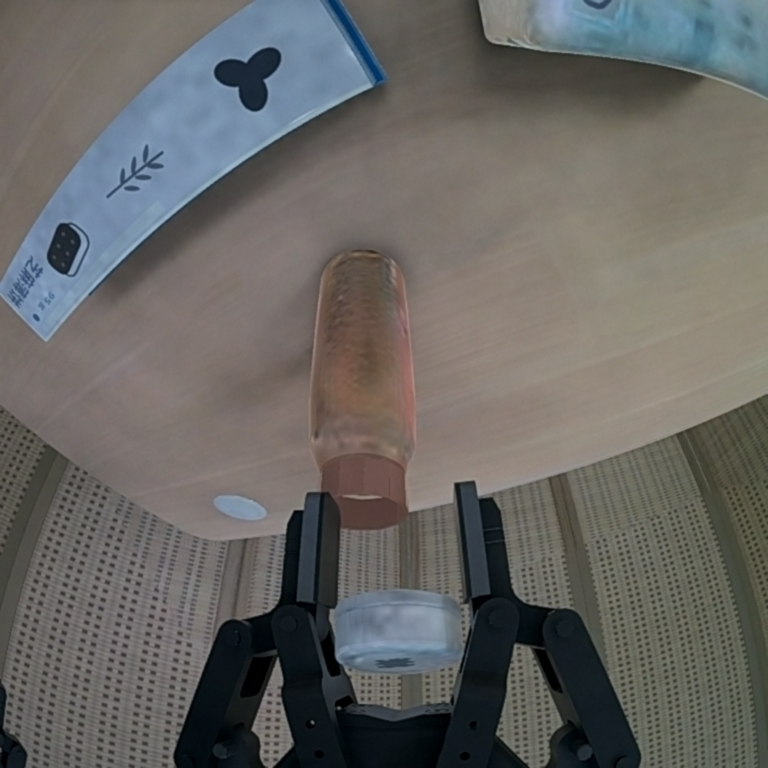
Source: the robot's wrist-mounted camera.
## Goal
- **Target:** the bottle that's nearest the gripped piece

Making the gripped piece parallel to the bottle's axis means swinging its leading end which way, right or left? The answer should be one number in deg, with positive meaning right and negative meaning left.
0
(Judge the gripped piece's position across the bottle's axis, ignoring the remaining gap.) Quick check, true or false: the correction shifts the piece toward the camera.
False
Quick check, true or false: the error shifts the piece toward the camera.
True
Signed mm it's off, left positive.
-12.7 mm
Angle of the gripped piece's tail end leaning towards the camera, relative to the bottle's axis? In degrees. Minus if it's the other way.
11
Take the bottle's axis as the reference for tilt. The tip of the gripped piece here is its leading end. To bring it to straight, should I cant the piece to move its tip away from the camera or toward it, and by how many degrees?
Tip toward the camera, 11°
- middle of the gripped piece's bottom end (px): (397, 613)
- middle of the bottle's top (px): (362, 514)
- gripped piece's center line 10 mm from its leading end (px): (398, 641)
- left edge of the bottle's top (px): (315, 512)
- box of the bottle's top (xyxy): [315, 492, 408, 531]
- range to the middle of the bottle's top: 14.8 cm
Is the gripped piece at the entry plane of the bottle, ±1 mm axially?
no
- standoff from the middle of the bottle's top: 38.1 mm
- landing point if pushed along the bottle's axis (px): (396, 511)
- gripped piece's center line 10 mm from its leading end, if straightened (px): (398, 642)
